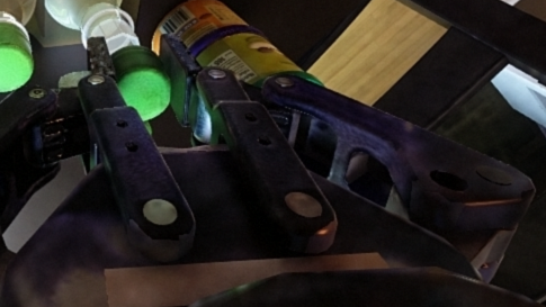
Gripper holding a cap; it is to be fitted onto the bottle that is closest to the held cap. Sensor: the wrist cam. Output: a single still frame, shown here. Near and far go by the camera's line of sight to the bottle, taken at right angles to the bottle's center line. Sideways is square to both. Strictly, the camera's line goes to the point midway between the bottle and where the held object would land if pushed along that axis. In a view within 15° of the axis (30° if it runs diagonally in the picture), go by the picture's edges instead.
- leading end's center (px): [132, 73]
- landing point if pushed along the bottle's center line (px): [120, 52]
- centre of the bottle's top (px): [119, 52]
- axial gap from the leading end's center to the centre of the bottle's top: 16 mm
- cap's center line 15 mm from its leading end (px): [139, 91]
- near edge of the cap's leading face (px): [119, 48]
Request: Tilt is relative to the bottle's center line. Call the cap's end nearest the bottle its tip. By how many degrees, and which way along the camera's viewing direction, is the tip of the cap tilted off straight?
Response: 12° away from the camera
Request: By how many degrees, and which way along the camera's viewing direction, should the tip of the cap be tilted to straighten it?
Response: 12° toward the camera
